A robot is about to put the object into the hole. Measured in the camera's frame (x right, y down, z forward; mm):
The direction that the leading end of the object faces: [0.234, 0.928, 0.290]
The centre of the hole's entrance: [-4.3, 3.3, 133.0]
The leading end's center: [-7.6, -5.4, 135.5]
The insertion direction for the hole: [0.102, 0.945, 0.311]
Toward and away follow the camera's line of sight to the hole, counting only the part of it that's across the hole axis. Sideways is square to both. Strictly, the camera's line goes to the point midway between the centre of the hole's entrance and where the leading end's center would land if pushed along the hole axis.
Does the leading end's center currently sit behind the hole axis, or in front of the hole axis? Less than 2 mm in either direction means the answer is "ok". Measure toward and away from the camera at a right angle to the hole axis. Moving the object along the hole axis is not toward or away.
behind

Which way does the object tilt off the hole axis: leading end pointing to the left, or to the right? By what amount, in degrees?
right, 7.6°

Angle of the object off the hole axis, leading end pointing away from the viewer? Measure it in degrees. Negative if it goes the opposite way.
-1.4

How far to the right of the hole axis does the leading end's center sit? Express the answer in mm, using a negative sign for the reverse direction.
-2
